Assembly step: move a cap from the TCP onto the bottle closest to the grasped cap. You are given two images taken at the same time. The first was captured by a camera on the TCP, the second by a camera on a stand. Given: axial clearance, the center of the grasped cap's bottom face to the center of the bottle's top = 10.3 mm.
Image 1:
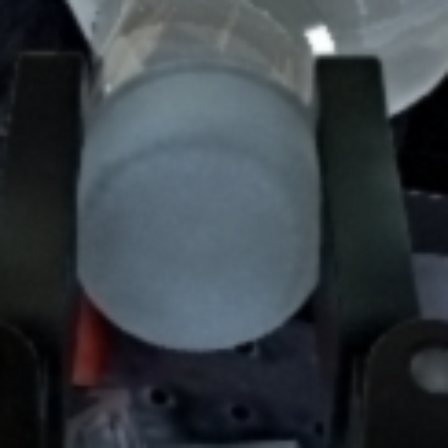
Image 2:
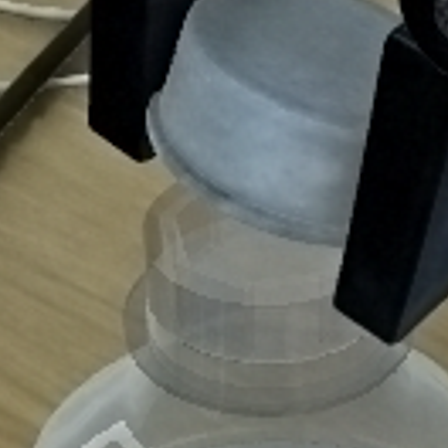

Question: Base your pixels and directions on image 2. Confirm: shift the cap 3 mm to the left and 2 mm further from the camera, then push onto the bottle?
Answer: No. Tilt the cap's tail end 17 degrees to the left, pivoting on its leading end. Then make that move, and guide it straight on.
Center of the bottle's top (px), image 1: (190,119)
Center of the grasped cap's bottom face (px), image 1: (200,181)
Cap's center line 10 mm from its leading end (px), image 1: (200,229)
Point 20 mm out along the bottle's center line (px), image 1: (143,232)
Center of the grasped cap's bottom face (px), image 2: (293,151)
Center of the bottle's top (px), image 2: (267,224)
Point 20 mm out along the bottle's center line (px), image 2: (261,51)
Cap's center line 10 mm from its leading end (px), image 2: (322,65)
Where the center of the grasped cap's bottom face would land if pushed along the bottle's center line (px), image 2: (295,238)
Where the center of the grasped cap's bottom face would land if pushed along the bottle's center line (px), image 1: (221,125)
